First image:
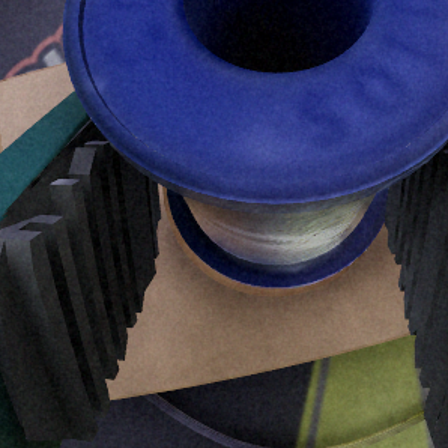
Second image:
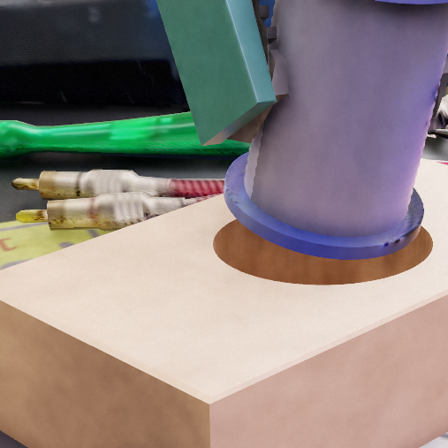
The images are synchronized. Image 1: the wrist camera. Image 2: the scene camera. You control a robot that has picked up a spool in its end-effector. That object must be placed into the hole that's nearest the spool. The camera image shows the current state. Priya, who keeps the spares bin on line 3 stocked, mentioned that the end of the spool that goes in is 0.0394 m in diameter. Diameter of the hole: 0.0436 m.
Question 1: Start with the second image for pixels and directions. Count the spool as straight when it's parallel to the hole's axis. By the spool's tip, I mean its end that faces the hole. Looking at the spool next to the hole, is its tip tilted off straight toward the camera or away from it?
Its tip is tilted off away from the camera.
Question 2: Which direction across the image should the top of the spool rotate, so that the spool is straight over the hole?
Left
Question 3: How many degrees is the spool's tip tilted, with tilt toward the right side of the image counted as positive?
-10.4°
